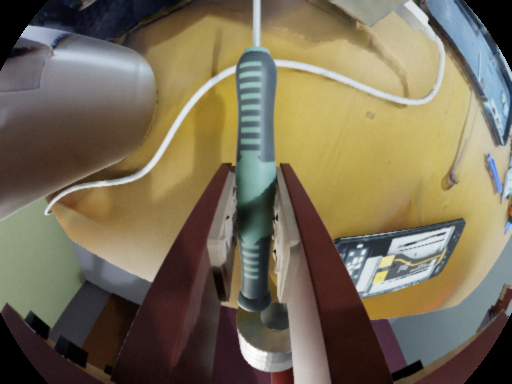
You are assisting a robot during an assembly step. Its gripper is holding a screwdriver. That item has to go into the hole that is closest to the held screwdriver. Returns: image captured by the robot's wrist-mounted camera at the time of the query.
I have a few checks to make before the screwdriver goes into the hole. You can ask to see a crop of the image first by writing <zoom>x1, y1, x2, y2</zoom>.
<zoom>140, 190, 300, 350</zoom>
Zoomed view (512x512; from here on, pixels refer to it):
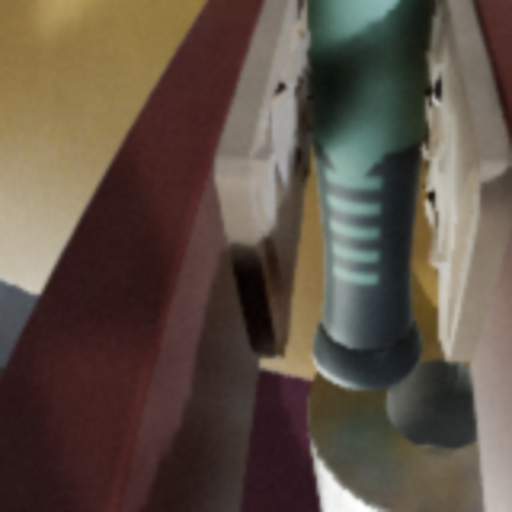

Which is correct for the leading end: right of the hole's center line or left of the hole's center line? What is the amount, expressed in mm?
Left, 11.1 mm

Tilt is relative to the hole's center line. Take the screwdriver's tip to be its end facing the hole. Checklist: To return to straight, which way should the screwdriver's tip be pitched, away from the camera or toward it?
The tip should be pitched 9° away from the camera.

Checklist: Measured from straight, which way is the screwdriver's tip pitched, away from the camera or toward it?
The tip is pitched 9° toward the camera.
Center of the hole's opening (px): (442, 403)
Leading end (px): (367, 361)
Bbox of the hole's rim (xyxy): [386, 359, 498, 450]
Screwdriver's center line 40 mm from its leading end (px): (369, 97)
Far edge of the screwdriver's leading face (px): (372, 328)
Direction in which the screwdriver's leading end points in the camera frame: [-0.01, 0.97, 0.24]
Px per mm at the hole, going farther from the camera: 5.5
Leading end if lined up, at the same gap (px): (448, 369)
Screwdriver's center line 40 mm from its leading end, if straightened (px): (367, 126)
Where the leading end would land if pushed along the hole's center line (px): (367, 394)
